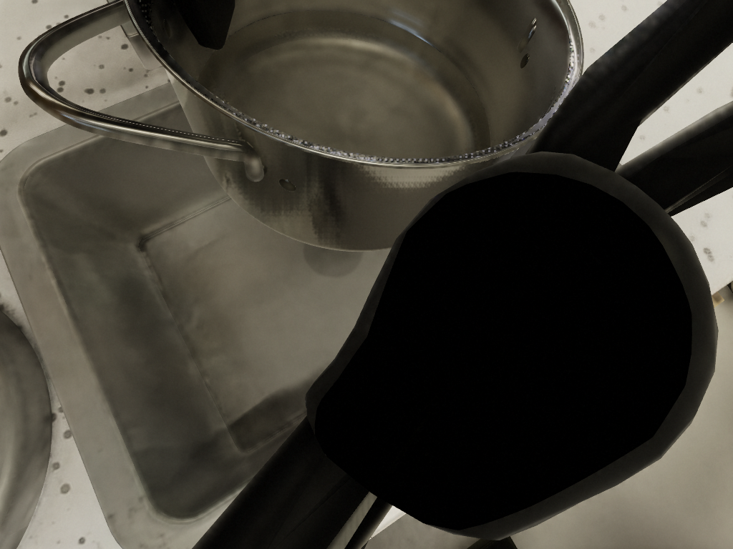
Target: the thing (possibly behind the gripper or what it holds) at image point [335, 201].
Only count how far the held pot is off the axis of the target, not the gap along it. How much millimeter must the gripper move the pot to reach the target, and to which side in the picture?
5.6 mm to the left

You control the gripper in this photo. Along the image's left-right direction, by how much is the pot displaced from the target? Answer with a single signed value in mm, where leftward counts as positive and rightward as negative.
-5.6 mm

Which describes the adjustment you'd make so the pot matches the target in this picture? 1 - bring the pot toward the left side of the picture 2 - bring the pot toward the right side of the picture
1

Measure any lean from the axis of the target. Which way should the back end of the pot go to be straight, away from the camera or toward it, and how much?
Toward the camera, 6.8 degrees.

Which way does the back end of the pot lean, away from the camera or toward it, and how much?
Away from the camera, 6.8 degrees.

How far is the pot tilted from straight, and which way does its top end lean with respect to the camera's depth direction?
6.8 degrees, top end away from the camera

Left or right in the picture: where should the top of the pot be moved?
Left

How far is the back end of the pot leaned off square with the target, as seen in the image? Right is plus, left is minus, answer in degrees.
7.5°

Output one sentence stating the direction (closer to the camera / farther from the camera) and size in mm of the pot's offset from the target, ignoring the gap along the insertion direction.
The pot is 25.9 mm farther from the camera.

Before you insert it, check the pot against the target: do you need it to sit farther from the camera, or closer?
Closer

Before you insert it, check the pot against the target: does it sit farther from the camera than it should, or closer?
Farther
